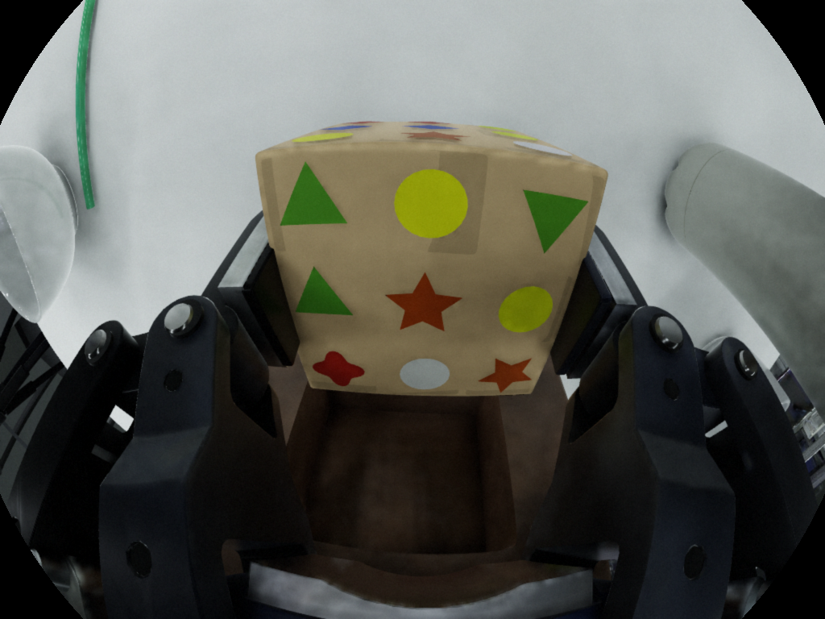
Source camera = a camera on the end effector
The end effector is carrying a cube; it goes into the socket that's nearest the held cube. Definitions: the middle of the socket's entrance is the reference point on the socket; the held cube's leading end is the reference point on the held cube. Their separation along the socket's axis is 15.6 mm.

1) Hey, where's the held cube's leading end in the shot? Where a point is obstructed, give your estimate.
(421, 325)

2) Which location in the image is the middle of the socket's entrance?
(396, 443)

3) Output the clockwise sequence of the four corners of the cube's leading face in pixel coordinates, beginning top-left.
(348, 276), (493, 281), (530, 398), (310, 392)

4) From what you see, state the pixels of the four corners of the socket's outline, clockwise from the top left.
(314, 355), (492, 365), (518, 549), (263, 531)

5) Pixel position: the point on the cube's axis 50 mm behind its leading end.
(430, 147)

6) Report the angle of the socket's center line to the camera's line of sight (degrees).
27°

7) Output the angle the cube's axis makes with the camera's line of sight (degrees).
49°

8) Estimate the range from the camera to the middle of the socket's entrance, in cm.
8.5 cm

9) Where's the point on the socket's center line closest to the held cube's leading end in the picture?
(396, 412)

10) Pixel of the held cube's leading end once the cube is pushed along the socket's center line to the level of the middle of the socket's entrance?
(418, 361)

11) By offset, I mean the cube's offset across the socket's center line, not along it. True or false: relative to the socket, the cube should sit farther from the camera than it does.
False

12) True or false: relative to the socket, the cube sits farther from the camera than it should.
True

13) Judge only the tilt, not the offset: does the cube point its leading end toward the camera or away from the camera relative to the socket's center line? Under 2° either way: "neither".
neither
